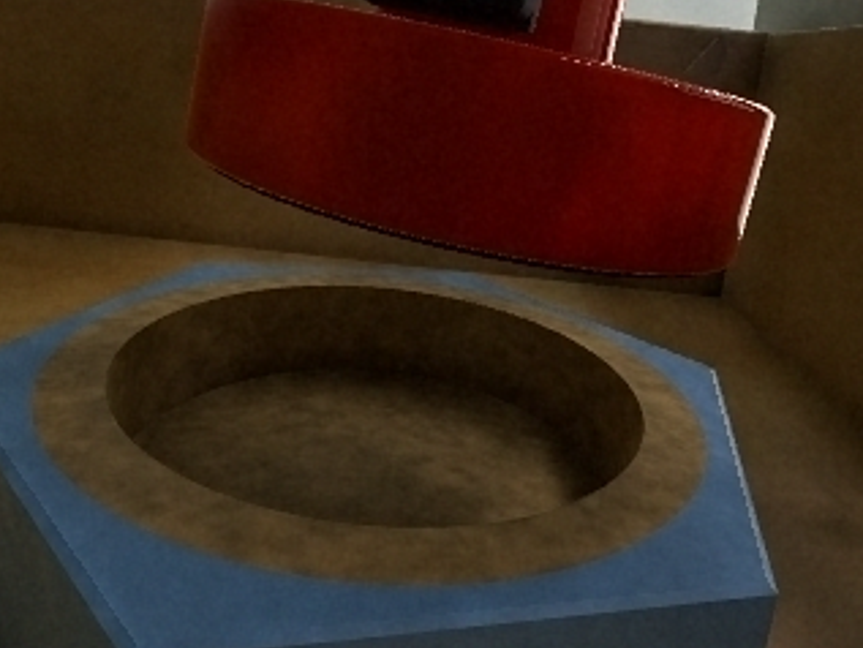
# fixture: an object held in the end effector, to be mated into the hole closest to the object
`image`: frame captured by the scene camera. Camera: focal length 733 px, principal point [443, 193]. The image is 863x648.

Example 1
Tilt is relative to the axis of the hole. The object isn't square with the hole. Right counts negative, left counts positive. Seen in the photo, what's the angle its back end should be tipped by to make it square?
5°
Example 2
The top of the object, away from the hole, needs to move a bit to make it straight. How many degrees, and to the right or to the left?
5° to the left
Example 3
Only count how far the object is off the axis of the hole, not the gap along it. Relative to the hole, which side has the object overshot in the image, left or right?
Right
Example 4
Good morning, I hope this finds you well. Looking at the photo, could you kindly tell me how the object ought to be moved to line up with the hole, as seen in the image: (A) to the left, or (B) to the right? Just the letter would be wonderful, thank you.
A
